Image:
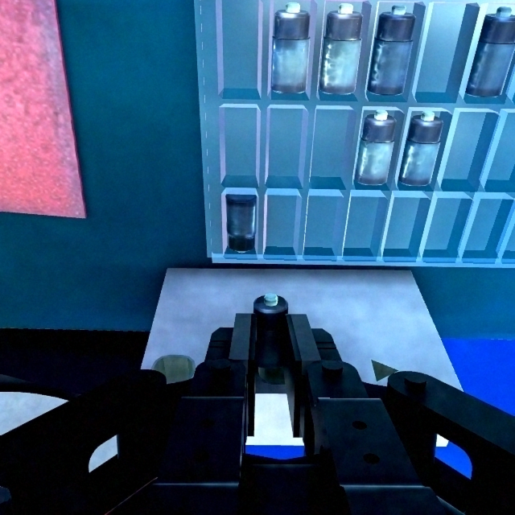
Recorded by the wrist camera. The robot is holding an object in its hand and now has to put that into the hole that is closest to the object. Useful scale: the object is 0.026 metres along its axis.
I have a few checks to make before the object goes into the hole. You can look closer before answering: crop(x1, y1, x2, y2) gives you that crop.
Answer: crop(180, 270, 330, 420)
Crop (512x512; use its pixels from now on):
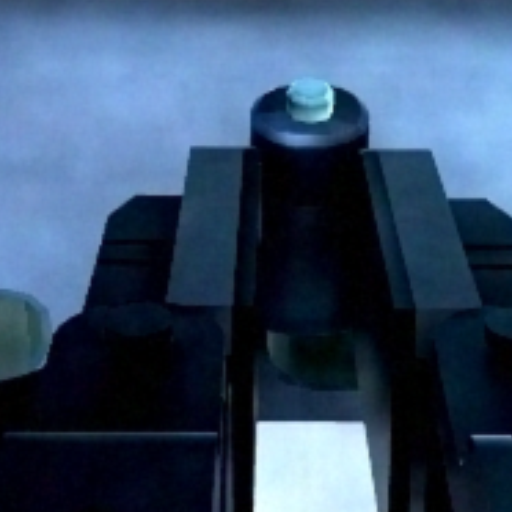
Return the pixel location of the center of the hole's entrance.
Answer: [333, 339]
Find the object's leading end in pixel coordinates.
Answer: [305, 305]
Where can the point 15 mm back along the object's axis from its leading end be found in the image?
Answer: [308, 186]
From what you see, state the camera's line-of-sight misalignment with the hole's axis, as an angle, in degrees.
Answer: 42.1
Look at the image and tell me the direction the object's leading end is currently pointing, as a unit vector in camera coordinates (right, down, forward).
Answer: [-0.01, 0.87, 0.49]
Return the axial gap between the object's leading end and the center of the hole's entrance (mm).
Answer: 3
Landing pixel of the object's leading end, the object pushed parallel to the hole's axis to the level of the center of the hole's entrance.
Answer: [304, 325]
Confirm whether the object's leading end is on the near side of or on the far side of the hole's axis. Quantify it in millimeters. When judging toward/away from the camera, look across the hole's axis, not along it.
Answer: 2 mm to the far side
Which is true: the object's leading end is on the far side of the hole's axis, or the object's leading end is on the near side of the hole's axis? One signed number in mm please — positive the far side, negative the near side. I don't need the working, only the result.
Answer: 2
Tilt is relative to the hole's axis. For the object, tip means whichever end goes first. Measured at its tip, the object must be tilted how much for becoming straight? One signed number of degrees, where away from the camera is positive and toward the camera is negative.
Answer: +5.8°
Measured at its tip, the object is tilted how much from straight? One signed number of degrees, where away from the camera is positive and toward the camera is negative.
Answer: -5.8°
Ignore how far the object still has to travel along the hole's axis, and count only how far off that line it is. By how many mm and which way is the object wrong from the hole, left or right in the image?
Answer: 3 mm left
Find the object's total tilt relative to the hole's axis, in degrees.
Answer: 5.9
